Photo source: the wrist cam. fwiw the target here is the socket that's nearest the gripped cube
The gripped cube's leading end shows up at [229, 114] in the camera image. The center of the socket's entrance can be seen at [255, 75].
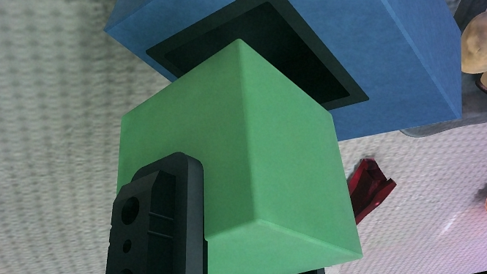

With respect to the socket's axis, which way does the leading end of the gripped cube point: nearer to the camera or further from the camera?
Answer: further

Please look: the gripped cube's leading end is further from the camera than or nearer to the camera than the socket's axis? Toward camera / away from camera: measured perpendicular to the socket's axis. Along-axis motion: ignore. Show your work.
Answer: Leading end at [229, 114], socket at [255, 75]
Gap along the axis ≈ 24.5 mm
Pushed straight in, it lands at [244, 57]
Its miss has a component of 14.8 px nearer to the camera
Scale that way ≈ 1.72 px/mm
Offset = 14.8 / 1.72 = 8.6 mm
Final answer: nearer

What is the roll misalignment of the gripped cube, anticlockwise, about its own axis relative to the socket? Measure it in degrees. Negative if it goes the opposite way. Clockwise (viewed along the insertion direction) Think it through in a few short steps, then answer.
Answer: Across its leading end, its midline runs from [177, 143] to [293, 80]
Matched to the socket, that would run from [178, 143] to [292, 79]
So it's rolled about 1° clockwise
Final answer: -1

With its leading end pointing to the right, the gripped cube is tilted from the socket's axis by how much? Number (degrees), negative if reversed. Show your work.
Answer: Leading end at [229, 114]
30 mm back along its center line: [235, 199]
If it were straight, that would be at [206, 198]
The difference has a component of 27.9 px to the right
At about 3.36 px/mm, that's 27.9 / 3.36 = 8.3 mm
Its tail end leans asin(8.3 / 30) = 16° that way, so its leading end points to the left
Final answer: -16

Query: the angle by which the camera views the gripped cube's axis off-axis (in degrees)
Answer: 56

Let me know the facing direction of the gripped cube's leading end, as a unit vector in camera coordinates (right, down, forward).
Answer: [-0.06, -0.88, 0.47]

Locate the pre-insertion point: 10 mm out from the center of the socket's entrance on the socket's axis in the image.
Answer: [250, 97]

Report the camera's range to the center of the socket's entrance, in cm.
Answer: 15.9 cm
